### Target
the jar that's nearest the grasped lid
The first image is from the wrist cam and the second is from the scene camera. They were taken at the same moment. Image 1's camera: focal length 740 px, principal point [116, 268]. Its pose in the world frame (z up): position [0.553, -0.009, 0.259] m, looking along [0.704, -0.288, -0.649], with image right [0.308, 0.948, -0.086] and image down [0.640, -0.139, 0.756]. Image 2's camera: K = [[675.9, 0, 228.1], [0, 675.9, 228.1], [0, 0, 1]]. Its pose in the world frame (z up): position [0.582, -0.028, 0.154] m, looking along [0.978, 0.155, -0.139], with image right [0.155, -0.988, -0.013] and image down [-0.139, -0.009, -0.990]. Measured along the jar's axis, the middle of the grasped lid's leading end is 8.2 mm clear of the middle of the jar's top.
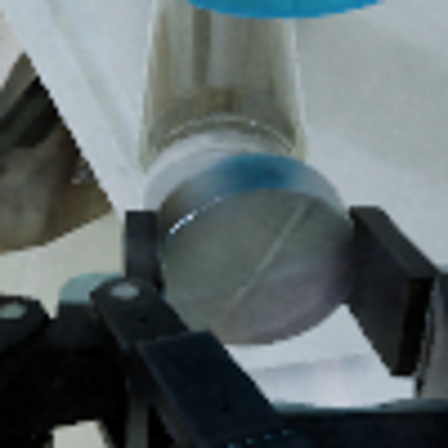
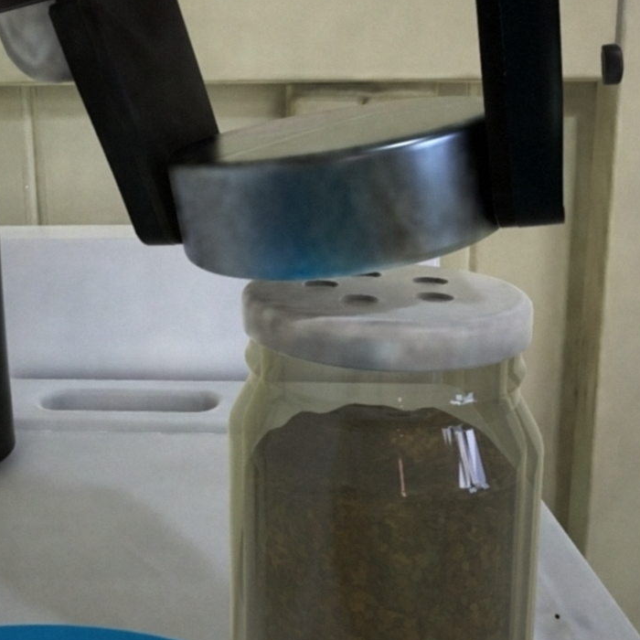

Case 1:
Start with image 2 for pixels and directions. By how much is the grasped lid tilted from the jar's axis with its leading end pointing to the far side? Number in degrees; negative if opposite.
8.0

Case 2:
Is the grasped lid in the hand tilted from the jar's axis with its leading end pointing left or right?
Right

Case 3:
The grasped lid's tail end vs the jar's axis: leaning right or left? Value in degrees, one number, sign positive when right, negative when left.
-8.2

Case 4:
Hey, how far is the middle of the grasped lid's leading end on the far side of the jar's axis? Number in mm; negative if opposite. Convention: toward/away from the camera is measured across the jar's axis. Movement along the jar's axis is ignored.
2

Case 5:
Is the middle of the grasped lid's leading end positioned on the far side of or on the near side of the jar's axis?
Far side

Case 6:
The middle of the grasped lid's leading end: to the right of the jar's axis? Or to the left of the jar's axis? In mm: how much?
Left, 5 mm

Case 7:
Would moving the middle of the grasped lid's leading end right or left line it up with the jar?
Right
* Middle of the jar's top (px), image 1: [221, 209]
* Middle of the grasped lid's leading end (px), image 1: [246, 236]
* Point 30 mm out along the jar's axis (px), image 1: [222, 310]
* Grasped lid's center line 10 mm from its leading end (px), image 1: [253, 264]
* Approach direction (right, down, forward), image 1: [0.09, -0.76, 0.65]
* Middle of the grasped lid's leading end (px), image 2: [341, 225]
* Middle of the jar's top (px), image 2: [380, 286]
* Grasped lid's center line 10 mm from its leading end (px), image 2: [331, 155]
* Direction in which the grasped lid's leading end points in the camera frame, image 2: [0.18, 0.95, 0.24]
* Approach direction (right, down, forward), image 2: [0.01, 0.99, 0.14]
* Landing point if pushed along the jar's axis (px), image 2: [341, 282]
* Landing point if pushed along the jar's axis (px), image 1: [245, 211]
